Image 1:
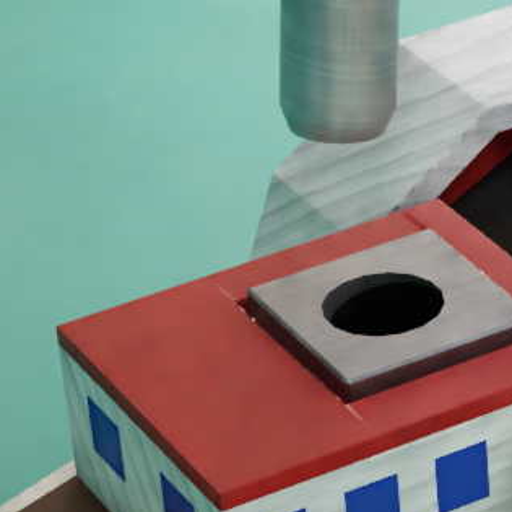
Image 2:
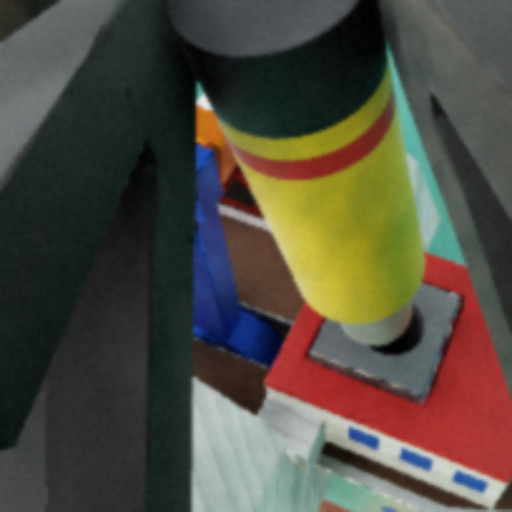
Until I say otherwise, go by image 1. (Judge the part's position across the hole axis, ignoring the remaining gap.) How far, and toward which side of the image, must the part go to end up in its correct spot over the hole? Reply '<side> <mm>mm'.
right 4mm
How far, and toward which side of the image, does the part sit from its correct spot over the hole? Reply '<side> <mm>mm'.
left 4mm
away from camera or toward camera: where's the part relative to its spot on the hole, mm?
away from camera, 9 mm
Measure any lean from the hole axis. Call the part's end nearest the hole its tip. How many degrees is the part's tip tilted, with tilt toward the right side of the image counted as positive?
-5.6°
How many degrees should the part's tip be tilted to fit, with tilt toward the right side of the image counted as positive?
5.6°
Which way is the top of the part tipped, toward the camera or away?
away
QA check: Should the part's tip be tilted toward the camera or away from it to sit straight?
The tip should be tilted 9.1° away from the camera.
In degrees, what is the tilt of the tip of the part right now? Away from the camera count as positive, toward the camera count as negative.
-9.1°
